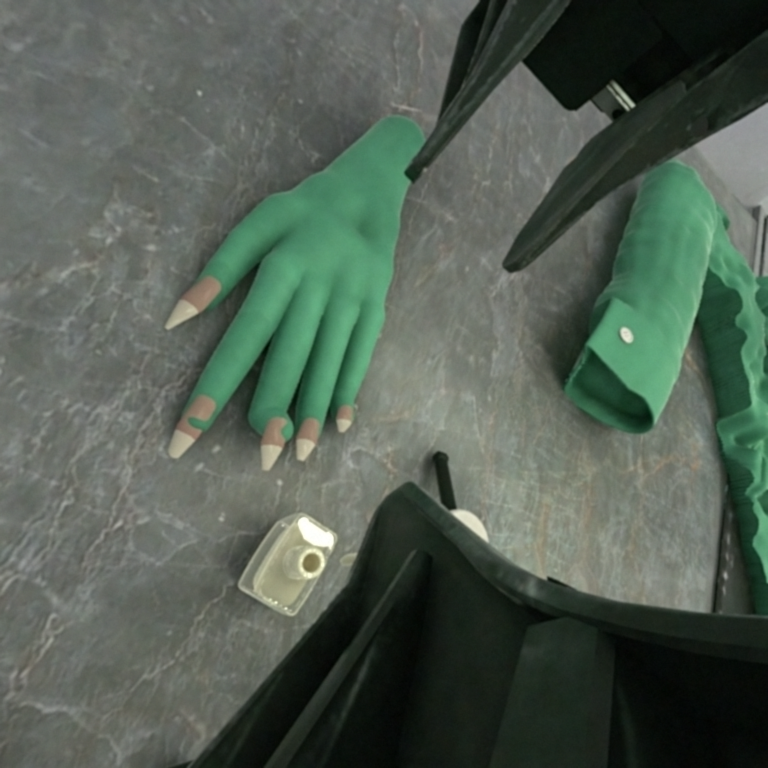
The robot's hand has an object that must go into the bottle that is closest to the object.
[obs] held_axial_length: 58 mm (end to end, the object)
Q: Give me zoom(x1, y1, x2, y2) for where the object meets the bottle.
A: zoom(280, 510, 380, 610)
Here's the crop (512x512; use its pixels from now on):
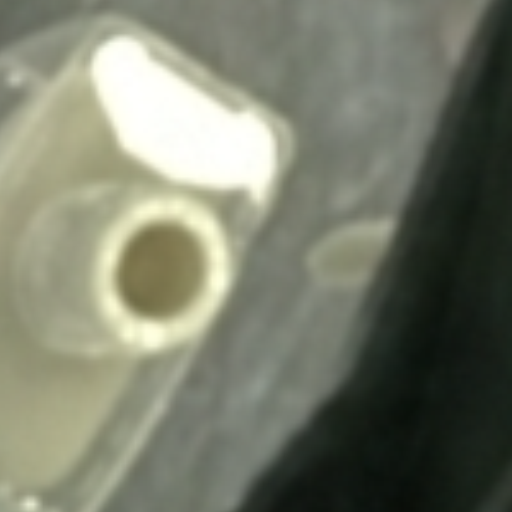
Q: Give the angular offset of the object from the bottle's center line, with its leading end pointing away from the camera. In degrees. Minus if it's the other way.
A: -3
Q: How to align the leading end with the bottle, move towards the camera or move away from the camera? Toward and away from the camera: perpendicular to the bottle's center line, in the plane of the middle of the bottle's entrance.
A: away
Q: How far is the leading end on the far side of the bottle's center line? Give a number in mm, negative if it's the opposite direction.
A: -2
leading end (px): (324, 258)
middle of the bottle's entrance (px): (161, 270)
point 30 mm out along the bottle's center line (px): (344, 269)
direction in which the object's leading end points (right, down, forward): [-0.55, 0.34, 0.77]
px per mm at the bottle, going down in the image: 14.7
